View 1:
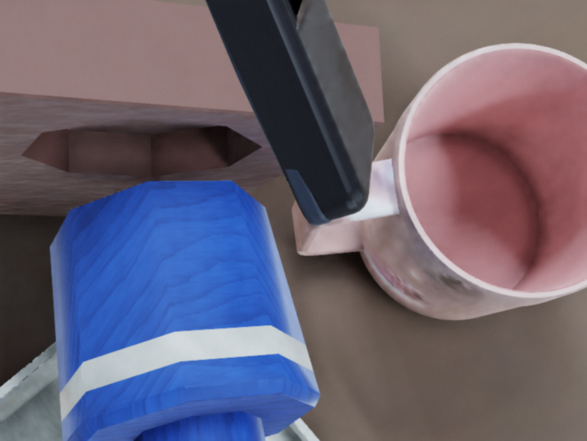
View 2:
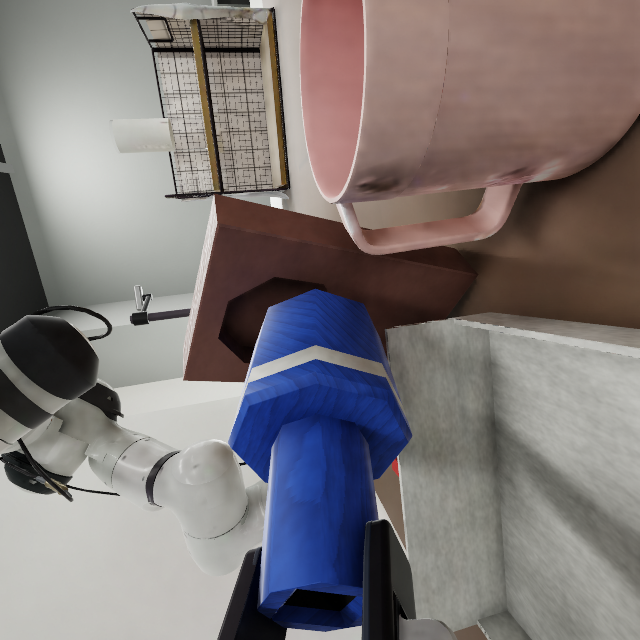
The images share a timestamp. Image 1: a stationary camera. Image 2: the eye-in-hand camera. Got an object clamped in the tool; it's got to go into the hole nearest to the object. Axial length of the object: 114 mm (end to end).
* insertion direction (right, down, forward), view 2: [-0.24, -0.68, 0.69]
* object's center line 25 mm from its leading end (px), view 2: (318, 376)
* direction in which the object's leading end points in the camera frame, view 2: [-0.02, -0.59, 0.81]
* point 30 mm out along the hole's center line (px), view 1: (144, 256)
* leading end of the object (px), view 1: (158, 226)

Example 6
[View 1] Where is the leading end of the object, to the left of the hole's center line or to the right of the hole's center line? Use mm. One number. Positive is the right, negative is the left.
4.0

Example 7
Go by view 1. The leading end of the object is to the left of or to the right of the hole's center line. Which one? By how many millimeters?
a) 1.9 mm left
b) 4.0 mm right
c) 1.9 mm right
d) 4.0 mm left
b

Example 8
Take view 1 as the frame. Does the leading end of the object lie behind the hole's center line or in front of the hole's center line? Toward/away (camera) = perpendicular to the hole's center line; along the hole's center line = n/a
behind

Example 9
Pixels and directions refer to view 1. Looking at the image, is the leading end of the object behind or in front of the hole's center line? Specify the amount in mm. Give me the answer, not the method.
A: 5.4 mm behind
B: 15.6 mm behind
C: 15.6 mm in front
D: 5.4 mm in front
B
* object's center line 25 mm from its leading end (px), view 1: (172, 305)
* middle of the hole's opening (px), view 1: (142, 151)
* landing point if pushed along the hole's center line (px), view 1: (156, 163)
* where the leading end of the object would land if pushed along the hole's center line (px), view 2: (309, 316)

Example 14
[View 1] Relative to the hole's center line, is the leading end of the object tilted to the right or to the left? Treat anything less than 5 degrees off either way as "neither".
left

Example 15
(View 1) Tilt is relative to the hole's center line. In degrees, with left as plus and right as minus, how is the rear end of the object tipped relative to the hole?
-8°
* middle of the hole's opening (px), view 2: (281, 326)
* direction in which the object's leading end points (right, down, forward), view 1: [-0.21, -0.90, 0.38]
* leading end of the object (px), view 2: (318, 341)

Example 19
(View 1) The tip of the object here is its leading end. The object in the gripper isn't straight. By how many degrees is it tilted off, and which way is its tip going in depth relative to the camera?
13°, tip away from the camera

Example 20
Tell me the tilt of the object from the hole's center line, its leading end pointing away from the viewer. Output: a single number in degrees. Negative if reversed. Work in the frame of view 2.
11
